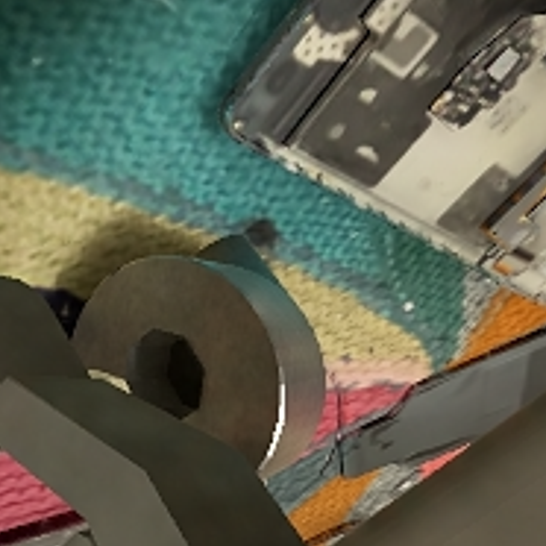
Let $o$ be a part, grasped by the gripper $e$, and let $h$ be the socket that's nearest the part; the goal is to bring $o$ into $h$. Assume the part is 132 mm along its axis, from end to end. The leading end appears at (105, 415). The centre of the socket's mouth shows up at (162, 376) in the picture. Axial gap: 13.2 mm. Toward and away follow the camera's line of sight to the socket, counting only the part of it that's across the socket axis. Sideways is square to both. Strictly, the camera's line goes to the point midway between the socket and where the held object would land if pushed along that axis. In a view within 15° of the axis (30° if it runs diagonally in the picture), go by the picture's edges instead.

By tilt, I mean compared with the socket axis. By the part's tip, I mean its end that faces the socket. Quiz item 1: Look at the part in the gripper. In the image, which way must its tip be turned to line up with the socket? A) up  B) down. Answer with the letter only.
A
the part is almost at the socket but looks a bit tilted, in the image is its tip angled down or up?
its tip is angled down.
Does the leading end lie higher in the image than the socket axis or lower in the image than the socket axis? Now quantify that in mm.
lower, 5 mm
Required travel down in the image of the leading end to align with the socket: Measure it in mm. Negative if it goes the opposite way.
-5
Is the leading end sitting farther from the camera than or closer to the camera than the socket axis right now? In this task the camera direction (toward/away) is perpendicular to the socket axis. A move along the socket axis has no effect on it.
farther
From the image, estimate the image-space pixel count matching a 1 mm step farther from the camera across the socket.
4.3
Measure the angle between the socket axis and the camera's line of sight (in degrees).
30°
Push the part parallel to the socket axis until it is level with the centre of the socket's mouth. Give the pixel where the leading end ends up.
(141, 408)
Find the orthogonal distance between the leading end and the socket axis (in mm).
8 mm
